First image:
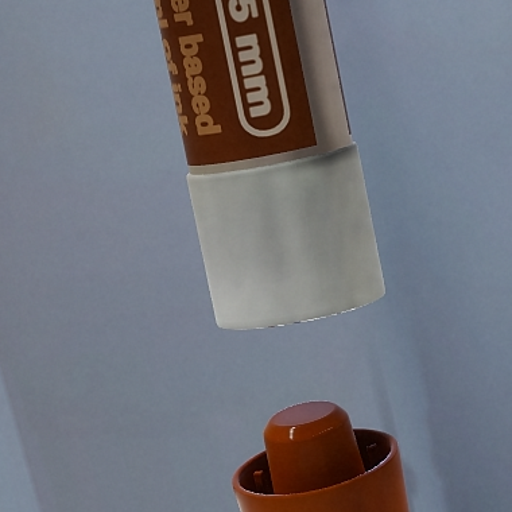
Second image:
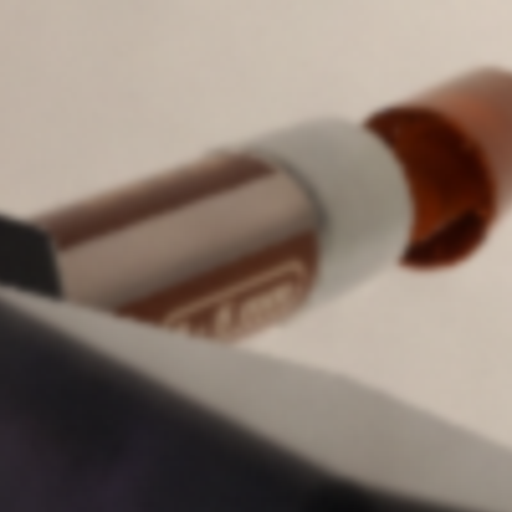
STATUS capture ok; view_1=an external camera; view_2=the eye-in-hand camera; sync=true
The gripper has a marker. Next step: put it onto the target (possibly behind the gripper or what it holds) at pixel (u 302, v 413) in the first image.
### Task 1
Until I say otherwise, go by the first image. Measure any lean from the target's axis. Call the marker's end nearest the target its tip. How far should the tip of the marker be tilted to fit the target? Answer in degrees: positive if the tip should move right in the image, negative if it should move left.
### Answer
+2°
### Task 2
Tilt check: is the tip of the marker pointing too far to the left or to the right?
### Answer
left
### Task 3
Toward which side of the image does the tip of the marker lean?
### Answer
Left
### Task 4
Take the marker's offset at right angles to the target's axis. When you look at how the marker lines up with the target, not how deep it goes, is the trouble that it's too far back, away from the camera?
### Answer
Yes
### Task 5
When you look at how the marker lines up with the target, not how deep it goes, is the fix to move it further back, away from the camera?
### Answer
No
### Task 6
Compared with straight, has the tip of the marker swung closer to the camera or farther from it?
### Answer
closer
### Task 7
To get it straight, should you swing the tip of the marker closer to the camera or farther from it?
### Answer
farther
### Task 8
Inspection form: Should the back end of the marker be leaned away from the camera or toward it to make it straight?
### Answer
The back end should be leaned 8° toward the camera.
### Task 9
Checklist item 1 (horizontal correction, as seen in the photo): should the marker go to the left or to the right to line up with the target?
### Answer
Left
